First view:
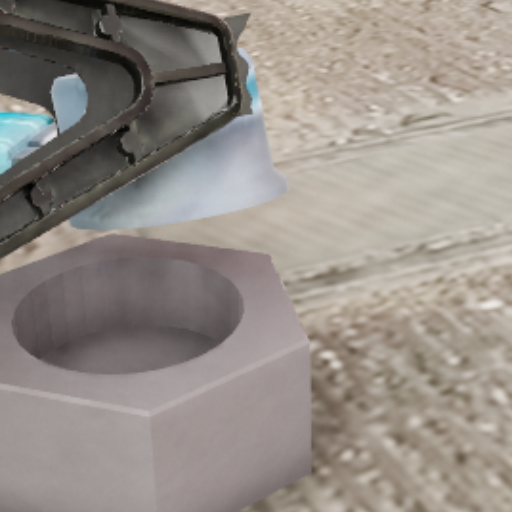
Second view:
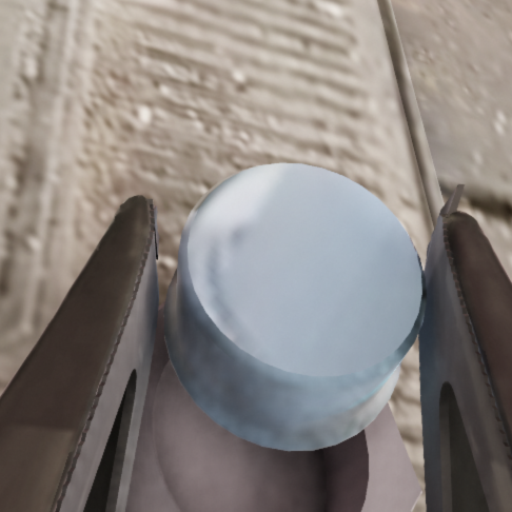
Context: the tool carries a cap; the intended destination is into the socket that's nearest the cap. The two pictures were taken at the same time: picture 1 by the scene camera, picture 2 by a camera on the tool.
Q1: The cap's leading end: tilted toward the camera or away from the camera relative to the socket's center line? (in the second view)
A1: away
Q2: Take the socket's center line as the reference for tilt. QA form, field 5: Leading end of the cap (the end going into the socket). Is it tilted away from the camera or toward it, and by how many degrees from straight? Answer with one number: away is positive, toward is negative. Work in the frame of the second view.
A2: 14.2°
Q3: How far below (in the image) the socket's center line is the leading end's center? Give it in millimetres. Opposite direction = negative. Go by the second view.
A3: -11
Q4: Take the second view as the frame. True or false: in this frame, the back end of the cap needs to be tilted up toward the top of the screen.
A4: False
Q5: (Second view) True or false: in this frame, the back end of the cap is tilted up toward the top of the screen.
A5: True
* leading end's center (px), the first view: x=178, y=205
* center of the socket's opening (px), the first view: x=127, y=311
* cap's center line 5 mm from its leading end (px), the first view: x=173, y=172
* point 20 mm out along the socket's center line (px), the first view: x=117, y=187
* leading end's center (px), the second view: x=283, y=327
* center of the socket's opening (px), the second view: x=266, y=434
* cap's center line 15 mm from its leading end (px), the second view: x=306, y=279
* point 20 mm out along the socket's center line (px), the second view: x=337, y=388
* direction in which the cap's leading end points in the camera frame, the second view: [-0.19, 0.63, 0.76]
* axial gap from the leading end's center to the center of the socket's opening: 14 mm
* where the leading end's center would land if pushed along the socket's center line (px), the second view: x=241, y=361
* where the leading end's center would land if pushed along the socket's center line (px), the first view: x=183, y=286
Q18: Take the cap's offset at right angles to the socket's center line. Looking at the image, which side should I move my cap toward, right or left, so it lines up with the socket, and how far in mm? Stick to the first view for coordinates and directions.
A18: Left, 9 mm
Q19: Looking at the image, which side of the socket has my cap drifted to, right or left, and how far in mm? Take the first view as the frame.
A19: Right, 9 mm
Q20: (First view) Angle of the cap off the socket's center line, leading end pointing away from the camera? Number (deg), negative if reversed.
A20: -16.5
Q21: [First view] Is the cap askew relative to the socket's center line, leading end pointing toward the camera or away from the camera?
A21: toward
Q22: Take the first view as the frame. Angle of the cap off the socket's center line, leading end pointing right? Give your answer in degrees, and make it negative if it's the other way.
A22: 5.3
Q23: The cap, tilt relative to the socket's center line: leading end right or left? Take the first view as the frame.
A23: right
